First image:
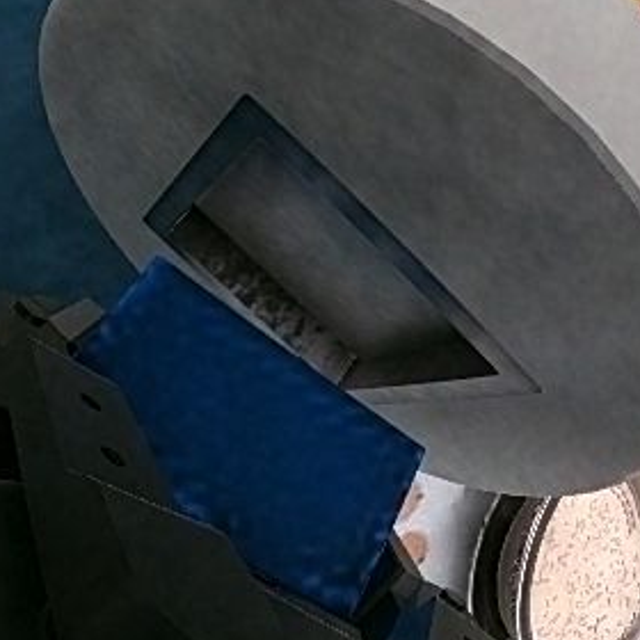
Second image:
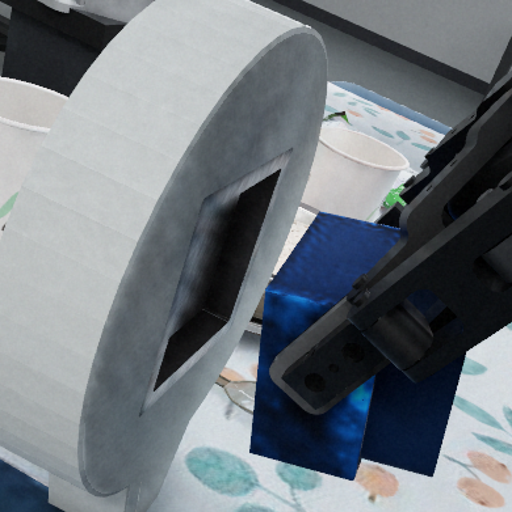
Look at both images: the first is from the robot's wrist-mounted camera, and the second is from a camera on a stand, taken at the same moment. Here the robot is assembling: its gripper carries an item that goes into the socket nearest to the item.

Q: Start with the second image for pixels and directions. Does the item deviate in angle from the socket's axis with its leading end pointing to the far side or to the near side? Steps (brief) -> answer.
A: If it were straight, the item would be seen about 81° from end-on
It's seen about 79° from end-on
Its tail end leans 81 - 79 = 2° to the near side, so its leading end points to the far side
Answer: Far side

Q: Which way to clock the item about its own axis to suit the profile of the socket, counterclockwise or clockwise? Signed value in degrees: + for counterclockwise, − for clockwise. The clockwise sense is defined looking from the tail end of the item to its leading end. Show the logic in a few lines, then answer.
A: Across its leading end, its midline runs from (276, 402) to (295, 246)
Matched to the socket, that would run from (274, 407) to (298, 242)
So it's rolled about 6° counterclockwise
Answer: -6

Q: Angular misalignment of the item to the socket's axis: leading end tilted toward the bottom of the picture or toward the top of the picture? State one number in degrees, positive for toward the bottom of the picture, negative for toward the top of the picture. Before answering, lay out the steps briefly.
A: Leading end at (285, 329)
50 mm back along its center line: (429, 364)
If it were straight, that would be at (418, 393)
The difference has a component of 30.8 px toward the top of the picture
At about 3.0 px/mm, that's 30.8 / 3.0 = 10.3 mm
Its tail end leans asin(10.3 / 50) = 12° that way, so its leading end points toward the bottom of the picture
Answer: +12

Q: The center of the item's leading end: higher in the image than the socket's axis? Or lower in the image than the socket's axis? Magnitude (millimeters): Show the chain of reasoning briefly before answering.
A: Leading end at (285, 329), socket at (219, 276)
Gap along the axis ≈ 27.0 mm
Pushed straight in, it lands at (216, 295)
Its miss has a component of 19.1 px toward the bottom of the picture
Scale that way ≈ 2.92 px/mm
Offset = 19.1 / 2.92 = 6.5 mm
Answer: Lower, 6.5 mm

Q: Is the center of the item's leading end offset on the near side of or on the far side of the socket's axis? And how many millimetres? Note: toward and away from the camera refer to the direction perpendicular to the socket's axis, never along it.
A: Far side, 7.5 mm

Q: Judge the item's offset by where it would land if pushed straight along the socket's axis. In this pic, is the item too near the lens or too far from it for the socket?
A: Too far
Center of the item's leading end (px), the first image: (233, 399)
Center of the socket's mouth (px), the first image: (309, 294)
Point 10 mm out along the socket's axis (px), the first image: (283, 327)
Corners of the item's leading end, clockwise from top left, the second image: (320, 210), (300, 358), (249, 454), (265, 289)
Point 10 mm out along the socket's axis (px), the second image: (245, 288)
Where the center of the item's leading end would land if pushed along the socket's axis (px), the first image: (302, 311)
